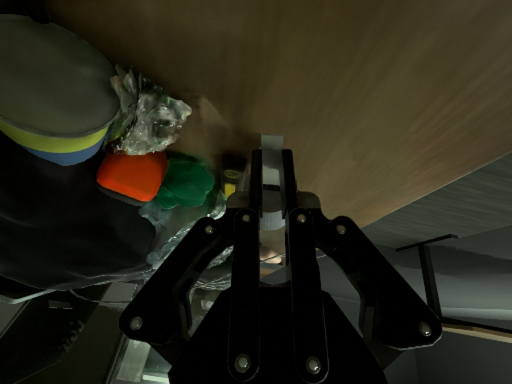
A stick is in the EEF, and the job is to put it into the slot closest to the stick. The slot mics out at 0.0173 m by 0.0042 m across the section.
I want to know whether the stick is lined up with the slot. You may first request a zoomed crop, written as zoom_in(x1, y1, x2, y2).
zoom_in(220, 100, 320, 200)
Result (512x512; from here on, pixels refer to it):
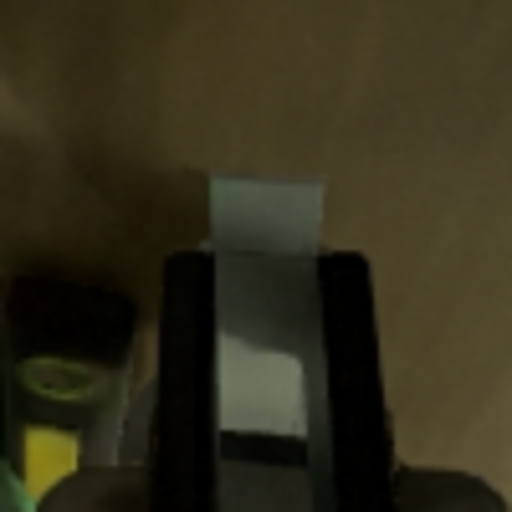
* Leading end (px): (254, 427)
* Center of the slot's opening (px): (255, 450)
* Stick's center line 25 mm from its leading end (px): (259, 335)
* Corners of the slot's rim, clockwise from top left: (200, 432), (314, 444), (312, 468), (196, 456)
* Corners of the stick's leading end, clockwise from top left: (203, 417), (306, 423), (306, 436), (202, 430)
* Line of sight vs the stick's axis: 28.1°
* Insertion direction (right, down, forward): [0.04, 0.46, 0.89]
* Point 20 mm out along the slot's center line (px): (257, 379)
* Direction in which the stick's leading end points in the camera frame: [0.03, 0.44, 0.90]
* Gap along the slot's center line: 4 mm
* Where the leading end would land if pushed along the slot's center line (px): (254, 439)
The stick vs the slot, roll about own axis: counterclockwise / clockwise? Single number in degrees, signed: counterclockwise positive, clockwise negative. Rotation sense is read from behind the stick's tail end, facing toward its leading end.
3.4
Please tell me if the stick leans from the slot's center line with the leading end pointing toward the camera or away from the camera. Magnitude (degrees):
Away, 1.6°
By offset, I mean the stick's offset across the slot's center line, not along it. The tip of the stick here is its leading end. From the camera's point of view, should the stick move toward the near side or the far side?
Toward the near side.
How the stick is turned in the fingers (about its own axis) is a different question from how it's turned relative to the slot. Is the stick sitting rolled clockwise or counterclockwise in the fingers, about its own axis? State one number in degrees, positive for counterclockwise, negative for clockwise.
-4.2
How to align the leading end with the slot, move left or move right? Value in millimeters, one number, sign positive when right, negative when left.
0
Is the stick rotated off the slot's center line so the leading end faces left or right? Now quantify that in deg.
Left, 0.9°
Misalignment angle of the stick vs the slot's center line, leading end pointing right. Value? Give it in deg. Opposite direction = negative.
-0.9
